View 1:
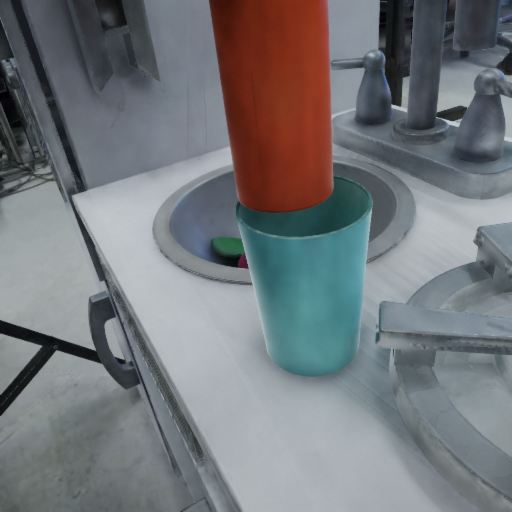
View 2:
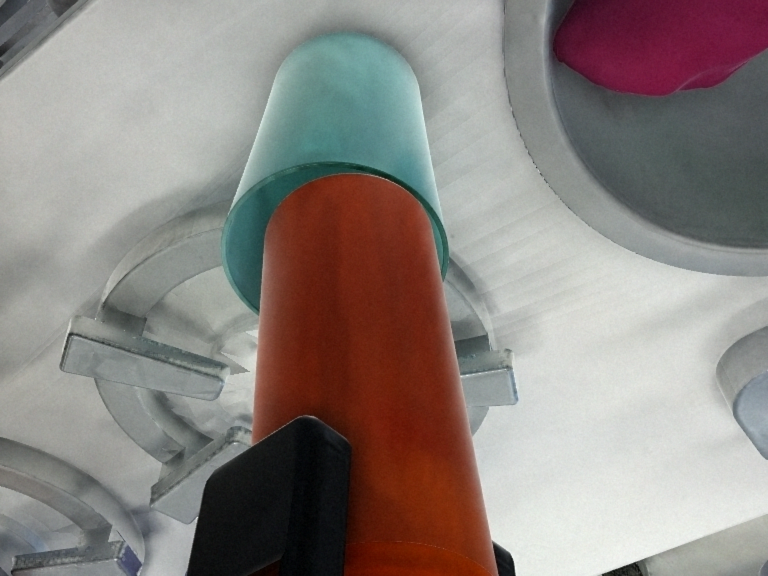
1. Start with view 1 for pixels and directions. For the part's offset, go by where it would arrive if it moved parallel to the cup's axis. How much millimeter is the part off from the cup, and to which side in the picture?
6 mm to the left

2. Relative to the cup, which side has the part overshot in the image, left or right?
Left

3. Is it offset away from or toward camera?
Away

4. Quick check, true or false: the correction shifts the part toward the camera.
True

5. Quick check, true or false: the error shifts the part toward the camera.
False

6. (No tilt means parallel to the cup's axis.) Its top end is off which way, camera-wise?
Away from the camera.
